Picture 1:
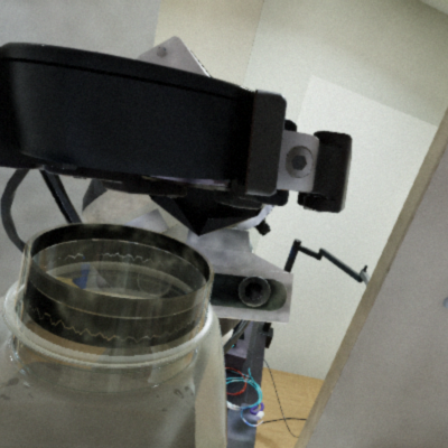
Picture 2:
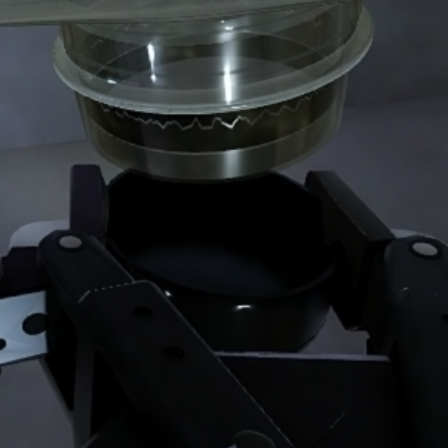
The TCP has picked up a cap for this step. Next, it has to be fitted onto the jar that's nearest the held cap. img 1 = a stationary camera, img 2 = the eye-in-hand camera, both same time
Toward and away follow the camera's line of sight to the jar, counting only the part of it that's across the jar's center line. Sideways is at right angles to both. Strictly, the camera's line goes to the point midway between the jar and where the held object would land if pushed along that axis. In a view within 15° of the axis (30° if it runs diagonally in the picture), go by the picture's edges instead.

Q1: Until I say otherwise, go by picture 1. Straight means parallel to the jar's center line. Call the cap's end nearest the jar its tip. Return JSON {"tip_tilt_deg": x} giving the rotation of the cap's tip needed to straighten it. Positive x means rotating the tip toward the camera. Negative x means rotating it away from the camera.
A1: {"tip_tilt_deg": -6}

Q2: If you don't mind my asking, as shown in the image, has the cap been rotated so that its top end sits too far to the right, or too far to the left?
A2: Its top end sits 9° too far to the left.

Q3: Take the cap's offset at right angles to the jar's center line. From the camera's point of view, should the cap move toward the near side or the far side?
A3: Toward the far side.

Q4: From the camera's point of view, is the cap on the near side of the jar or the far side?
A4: The near side.
